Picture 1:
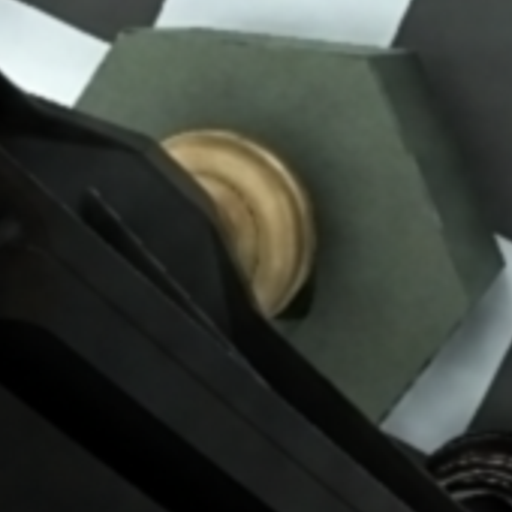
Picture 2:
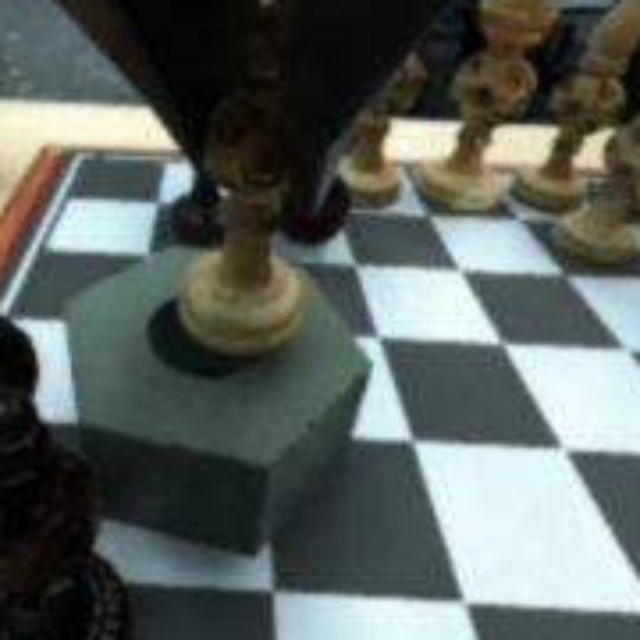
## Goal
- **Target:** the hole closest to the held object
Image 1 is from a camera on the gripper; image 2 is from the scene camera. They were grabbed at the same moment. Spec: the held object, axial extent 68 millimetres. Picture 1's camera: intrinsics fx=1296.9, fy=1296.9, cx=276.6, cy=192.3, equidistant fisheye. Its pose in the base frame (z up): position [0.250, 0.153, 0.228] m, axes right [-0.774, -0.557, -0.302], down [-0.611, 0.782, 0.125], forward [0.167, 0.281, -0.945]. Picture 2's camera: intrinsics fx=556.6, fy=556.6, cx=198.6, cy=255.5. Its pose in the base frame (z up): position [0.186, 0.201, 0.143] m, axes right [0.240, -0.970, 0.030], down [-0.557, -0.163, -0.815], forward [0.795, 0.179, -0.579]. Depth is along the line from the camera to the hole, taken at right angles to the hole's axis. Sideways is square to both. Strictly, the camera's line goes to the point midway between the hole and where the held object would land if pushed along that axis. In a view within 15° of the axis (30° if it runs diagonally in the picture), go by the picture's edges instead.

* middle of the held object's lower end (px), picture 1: (223, 227)
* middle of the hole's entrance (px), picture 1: (220, 265)
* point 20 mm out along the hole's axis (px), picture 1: (168, 291)
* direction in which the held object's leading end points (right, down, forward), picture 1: [0.30, -0.12, 0.95]
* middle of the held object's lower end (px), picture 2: (239, 315)
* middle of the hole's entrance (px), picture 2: (209, 330)
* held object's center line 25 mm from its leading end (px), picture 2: (250, 224)
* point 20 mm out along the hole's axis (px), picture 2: (213, 262)
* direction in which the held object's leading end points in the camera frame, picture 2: [-0.04, 0.81, 0.58]
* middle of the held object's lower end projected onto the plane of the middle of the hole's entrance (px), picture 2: (238, 330)
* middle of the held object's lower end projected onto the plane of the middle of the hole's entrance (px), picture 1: (234, 222)
